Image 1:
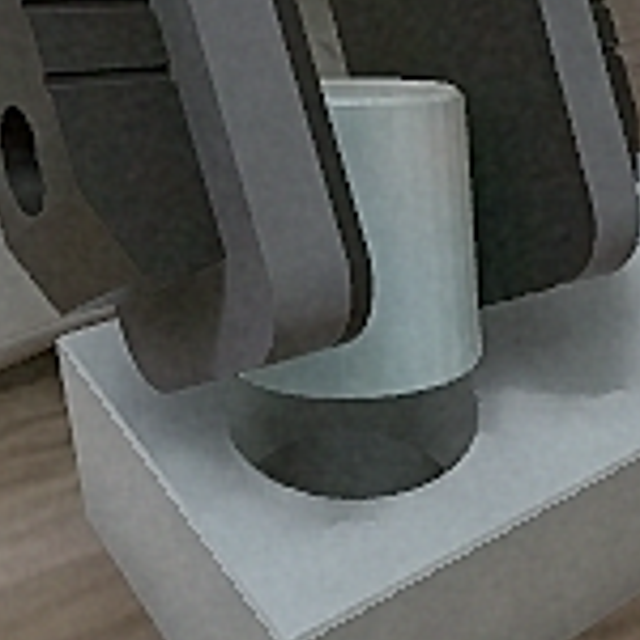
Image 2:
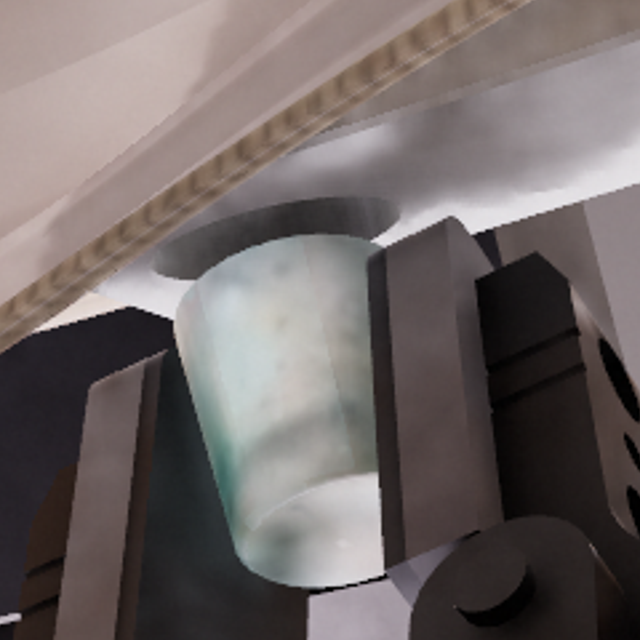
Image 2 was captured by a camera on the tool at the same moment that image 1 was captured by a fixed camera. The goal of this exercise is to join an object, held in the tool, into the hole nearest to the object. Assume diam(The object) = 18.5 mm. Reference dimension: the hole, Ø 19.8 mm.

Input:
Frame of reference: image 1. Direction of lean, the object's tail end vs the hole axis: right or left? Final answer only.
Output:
Left

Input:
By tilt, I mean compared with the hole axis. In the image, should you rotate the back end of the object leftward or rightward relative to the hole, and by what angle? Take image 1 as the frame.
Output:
Rightward, 4°

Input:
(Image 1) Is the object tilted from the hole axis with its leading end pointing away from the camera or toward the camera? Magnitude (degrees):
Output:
Toward, 20 degrees

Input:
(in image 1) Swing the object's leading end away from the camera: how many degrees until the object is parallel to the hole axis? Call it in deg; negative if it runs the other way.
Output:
20
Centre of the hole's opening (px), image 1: [354, 407]
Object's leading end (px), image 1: [359, 353]
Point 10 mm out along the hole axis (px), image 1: [359, 306]
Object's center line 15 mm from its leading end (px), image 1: [352, 157]
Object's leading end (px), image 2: [292, 307]
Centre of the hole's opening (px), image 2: [275, 240]
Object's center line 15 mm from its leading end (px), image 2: [333, 475]
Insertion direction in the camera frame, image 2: [-0.20, -0.93, 0.31]
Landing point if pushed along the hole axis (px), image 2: [277, 239]
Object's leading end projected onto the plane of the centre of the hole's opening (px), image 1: [356, 407]
